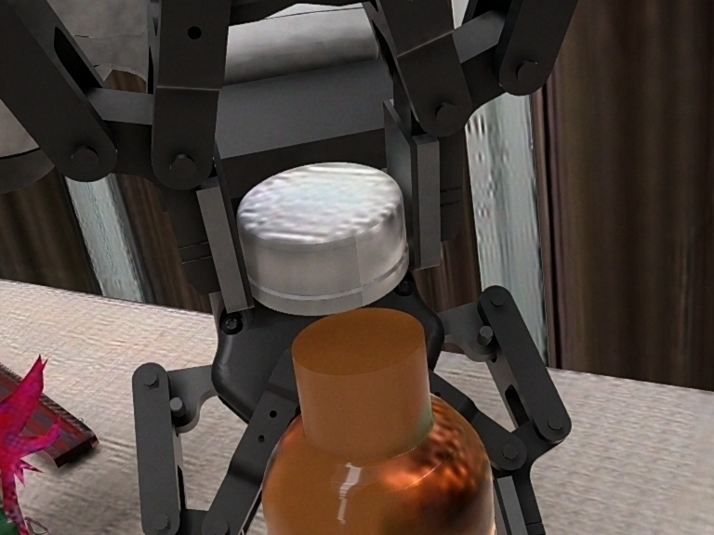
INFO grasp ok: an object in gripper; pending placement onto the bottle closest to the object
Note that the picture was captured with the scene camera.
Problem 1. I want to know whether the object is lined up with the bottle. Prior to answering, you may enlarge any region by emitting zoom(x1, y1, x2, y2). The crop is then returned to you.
zoom(130, 140, 470, 480)
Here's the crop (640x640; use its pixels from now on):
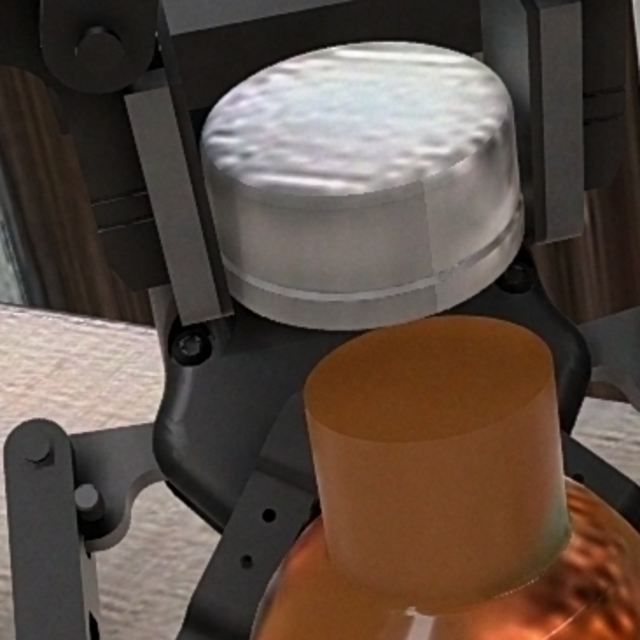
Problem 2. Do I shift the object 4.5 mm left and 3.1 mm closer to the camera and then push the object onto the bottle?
Not yet. That move goes the wrong way. Tilt the object's back end 9 degrees farther from the camera, pivoting on its bottom. Shift the object 4.5 mm right and 3.1 mm closer to the camera. Then push it straight on.
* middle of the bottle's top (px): (427, 374)
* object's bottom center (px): (370, 237)
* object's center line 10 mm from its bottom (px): (360, 173)
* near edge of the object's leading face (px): (383, 328)
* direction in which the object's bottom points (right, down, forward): [0.11, 0.83, 0.55]
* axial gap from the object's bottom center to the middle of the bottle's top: 20.0 mm
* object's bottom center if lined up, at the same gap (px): (405, 241)
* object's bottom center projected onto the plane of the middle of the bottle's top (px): (392, 369)
